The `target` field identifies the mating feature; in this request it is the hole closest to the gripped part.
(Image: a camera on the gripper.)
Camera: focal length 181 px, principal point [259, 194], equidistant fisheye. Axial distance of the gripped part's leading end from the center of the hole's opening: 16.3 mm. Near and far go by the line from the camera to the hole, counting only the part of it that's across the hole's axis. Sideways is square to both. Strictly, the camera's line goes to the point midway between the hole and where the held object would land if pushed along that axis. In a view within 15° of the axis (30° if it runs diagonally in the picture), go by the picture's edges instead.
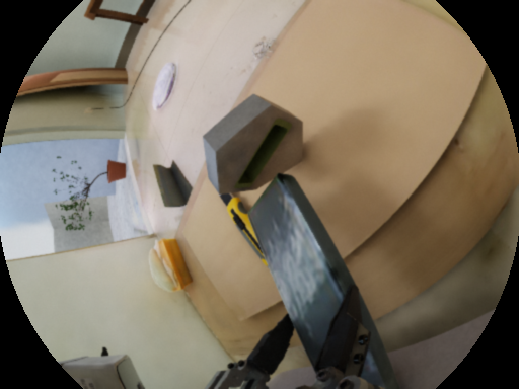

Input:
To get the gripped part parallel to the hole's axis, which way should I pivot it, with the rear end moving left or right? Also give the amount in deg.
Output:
12° right

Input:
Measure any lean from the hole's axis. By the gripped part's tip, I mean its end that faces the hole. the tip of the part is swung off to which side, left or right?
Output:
right

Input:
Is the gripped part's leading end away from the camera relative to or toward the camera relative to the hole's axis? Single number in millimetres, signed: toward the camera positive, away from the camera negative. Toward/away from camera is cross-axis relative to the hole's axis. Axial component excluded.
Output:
-29.3

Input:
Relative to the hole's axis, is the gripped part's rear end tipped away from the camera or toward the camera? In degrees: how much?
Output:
12° toward

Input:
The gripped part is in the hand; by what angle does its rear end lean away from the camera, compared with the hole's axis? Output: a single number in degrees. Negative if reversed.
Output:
-12

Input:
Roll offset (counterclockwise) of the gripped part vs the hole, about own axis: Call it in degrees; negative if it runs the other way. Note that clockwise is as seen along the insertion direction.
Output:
5

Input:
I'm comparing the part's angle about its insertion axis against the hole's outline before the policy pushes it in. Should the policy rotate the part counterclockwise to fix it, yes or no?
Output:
No.

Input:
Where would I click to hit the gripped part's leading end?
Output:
[267, 194]

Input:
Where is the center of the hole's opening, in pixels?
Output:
[262, 156]

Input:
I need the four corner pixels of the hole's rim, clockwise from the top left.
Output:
[274, 123], [288, 129], [252, 182], [237, 184]

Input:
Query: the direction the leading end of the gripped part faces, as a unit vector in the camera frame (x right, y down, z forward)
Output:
[-0.35, -0.76, 0.54]

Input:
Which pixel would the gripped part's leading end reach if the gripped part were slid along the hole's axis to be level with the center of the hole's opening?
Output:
[257, 182]

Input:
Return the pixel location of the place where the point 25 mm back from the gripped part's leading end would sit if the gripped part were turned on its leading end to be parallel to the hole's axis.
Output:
[285, 214]
